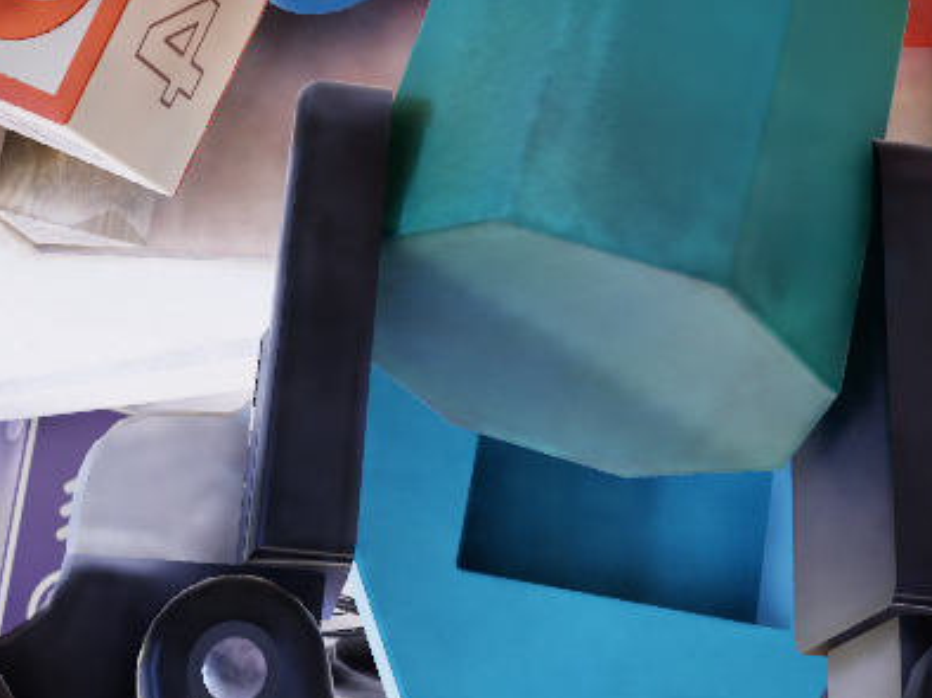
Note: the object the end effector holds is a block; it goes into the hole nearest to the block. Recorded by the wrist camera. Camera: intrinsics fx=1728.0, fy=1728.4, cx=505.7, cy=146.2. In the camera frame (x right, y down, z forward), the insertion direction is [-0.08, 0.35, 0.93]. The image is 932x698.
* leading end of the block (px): (588, 266)
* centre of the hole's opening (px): (646, 433)
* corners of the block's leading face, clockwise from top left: (542, 73), (726, 128), (640, 485), (432, 421)
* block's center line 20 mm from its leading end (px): (628, 159)
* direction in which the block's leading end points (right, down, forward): [-0.13, 0.51, 0.85]
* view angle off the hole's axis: 14°
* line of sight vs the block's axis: 29°
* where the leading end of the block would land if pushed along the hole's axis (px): (521, 416)

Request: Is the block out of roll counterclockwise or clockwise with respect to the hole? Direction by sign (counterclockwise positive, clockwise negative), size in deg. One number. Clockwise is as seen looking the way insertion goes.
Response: -7

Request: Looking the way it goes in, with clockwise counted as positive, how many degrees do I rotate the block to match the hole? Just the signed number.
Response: -7

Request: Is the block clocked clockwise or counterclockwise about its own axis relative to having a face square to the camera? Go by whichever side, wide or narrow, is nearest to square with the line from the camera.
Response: counterclockwise

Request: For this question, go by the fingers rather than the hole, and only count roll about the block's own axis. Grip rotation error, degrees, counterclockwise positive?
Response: -14°

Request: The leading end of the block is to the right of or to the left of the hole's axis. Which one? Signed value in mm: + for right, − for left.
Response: -16.6

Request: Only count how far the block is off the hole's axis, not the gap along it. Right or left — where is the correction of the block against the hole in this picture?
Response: Right

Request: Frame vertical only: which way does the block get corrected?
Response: Toward the bottom

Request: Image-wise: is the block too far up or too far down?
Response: Too far up

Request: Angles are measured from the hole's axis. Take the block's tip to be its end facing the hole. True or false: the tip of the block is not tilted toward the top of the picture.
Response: True

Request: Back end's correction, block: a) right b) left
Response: b

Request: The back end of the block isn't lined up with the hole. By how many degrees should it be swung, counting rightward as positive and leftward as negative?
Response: -3°
